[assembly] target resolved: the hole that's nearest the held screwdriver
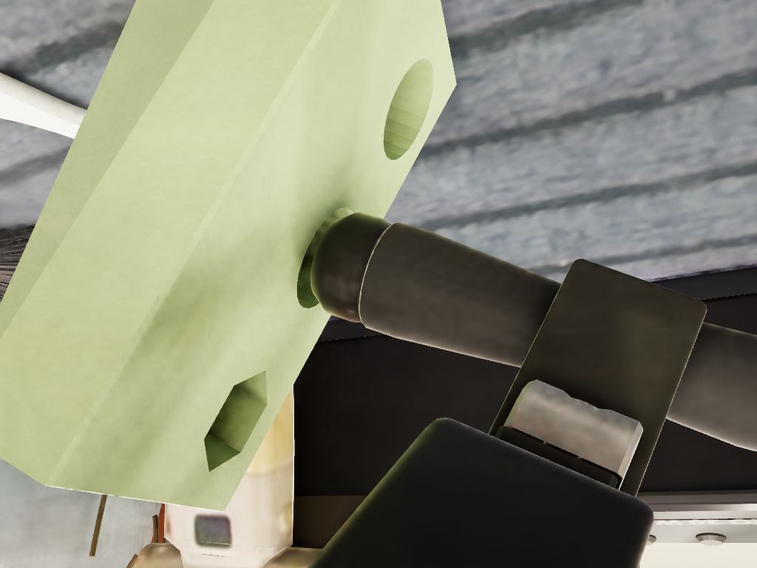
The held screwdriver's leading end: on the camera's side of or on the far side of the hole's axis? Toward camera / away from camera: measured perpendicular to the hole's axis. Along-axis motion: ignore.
camera's side

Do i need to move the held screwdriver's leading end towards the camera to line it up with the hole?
no

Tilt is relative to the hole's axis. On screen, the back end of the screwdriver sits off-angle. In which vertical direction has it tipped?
Up

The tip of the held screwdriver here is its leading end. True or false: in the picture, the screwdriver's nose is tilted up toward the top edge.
False
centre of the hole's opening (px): (327, 258)
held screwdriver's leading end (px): (323, 256)
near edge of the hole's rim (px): (306, 249)
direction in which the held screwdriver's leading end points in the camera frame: [-0.90, -0.29, 0.32]
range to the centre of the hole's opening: 16.5 cm
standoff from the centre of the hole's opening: 1.7 mm
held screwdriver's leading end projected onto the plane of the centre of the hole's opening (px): (316, 252)
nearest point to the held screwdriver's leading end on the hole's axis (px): (334, 261)
